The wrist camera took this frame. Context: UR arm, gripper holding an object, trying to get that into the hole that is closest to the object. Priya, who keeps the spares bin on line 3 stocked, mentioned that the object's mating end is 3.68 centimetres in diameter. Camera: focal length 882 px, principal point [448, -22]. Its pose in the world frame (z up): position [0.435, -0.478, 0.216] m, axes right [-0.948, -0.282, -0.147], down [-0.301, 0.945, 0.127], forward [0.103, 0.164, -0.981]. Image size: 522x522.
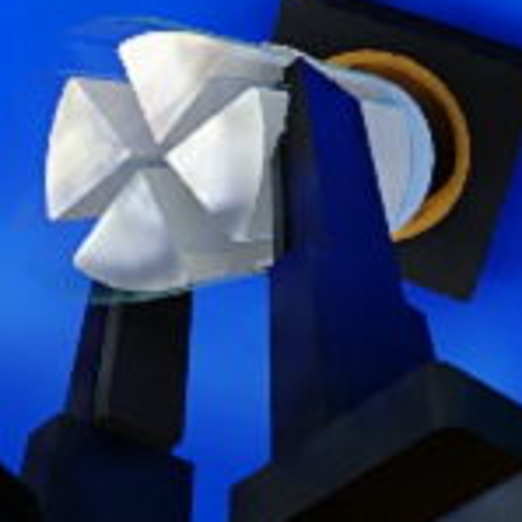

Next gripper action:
Swing the object's rear end 16° right and 18° down in the image, pivoting on its leading end. Then guide it straight in.
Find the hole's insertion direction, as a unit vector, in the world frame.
[0.00, 0.00, -1.00]
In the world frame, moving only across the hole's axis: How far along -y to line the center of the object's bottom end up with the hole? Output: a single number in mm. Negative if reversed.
0
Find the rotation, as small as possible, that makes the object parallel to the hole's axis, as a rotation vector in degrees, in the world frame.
[-12, -21, 0]
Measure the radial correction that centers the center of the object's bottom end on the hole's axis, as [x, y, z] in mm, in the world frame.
[-0.4, -0.1, 0.0]
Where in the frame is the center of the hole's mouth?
[371, 147]
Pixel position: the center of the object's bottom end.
[362, 158]
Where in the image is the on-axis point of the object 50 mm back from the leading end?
[220, 156]
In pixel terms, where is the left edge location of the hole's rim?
[289, 143]
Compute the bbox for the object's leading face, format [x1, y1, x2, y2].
[293, 77, 435, 241]
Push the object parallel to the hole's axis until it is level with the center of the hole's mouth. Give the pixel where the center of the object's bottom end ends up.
[370, 147]
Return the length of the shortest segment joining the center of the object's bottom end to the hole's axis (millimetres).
0 mm
